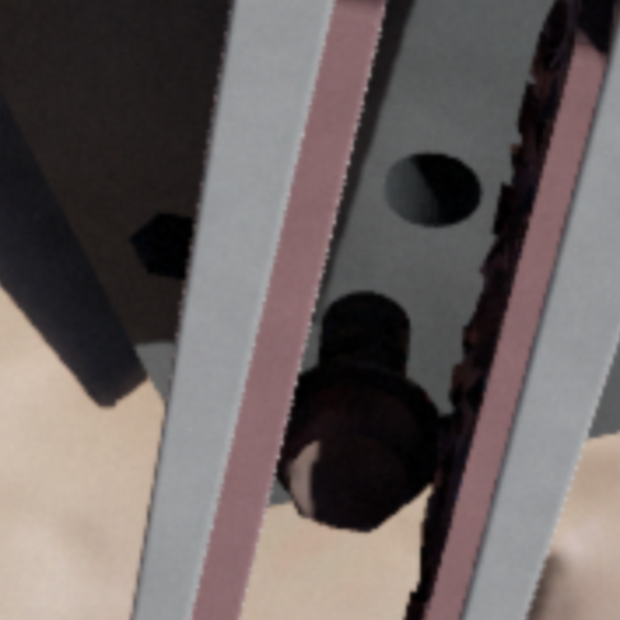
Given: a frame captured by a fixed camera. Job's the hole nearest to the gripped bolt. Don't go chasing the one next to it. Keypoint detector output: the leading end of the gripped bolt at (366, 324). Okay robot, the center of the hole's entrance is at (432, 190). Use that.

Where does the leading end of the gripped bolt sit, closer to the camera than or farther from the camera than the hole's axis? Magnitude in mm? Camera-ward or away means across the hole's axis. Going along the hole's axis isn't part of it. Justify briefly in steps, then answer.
Leading end at (366, 324), hole at (432, 190)
Gap along the axis ≈ 10.2 mm
Pushed straight in, it lands at (380, 218)
Its miss has a component of 34.7 px farther from the camera
Scale that way ≈ 11.35 px/mm
Offset = 34.7 / 11.35 = 3.1 mm
Answer: farther, 3.1 mm
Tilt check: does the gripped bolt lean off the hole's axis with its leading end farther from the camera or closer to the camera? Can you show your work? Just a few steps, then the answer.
Leading end at (366, 324)
10 mm back along its center line: (357, 409)
If it were straight, that would be at (353, 429)
The difference has a component of 19.4 px closer to the camera
At about 11.36 px/mm, that's 19.4 / 11.36 = 1.7 mm
Its back end leans asin(1.7 / 10) = 10° that way, so its leading end points farther from the camera
Answer: farther
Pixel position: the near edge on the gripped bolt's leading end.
(371, 286)
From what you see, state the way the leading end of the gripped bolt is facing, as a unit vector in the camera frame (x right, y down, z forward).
[0.09, -0.55, 0.83]
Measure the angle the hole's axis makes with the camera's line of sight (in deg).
42°
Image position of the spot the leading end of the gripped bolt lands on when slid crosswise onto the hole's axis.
(419, 295)
